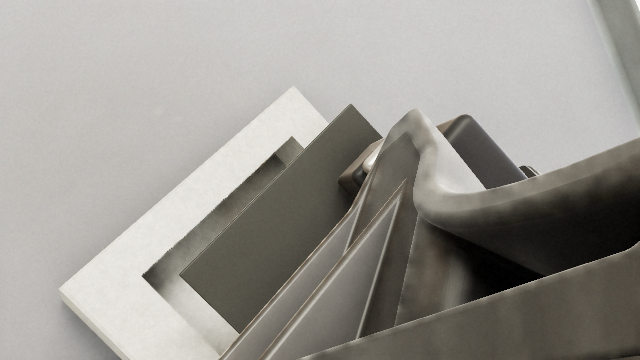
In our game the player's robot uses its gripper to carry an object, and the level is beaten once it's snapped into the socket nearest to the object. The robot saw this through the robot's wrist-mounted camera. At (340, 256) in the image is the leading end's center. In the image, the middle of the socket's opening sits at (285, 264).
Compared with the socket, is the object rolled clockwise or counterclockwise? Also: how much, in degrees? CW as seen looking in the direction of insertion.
Counterclockwise, 1.5°

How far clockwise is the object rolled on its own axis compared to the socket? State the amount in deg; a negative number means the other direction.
-1.5

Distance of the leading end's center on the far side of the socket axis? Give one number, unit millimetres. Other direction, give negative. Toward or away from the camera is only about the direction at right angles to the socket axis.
4.6

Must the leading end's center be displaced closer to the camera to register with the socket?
Yes

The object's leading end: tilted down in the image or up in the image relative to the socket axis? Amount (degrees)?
Up, 6.0°

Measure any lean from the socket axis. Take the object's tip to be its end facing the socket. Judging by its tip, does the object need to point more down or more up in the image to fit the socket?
down

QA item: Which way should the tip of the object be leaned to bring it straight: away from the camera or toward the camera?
The tip should be leaned 7.9° toward the camera.

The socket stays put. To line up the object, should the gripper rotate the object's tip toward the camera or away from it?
Rotate the tip 7.9° toward the camera.

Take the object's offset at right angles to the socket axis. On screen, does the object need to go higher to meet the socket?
Yes

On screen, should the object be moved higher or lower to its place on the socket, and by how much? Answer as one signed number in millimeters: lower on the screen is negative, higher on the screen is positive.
+3.8 mm
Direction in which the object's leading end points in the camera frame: [-0.29, 0.13, 0.95]
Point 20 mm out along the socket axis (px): (305, 256)
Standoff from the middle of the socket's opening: 33.2 mm
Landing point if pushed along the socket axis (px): (300, 270)
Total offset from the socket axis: 6.0 mm
